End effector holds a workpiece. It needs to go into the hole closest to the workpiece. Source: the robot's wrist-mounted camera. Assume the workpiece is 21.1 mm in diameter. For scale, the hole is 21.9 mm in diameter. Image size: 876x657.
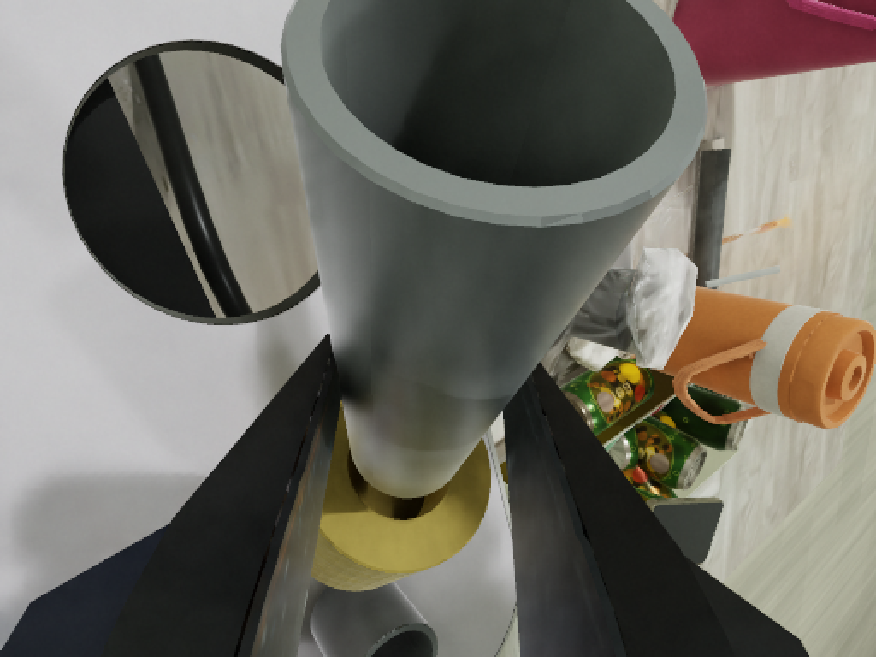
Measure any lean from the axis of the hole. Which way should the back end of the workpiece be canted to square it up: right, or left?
It should be canted right.
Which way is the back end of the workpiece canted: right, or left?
It's canted left.
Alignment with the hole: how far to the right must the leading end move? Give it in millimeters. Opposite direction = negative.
2.2
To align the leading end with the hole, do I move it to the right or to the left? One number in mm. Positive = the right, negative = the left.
2.2
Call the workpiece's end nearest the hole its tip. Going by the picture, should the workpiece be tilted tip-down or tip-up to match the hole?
tip-down
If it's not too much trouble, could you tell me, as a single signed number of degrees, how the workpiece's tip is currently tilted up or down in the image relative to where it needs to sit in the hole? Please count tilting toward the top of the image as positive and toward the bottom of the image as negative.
+5.2°
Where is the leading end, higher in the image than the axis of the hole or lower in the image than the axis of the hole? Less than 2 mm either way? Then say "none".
none
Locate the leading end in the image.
(408, 438)
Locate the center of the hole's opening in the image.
(401, 463)
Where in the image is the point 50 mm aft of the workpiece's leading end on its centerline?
(438, 312)
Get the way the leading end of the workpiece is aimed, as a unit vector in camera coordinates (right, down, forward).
[-0.11, 0.44, 0.89]
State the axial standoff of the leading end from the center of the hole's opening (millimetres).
12.6 mm
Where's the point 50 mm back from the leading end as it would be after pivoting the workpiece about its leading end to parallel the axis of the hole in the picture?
(540, 288)
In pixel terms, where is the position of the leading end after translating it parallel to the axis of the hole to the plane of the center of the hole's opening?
(390, 458)
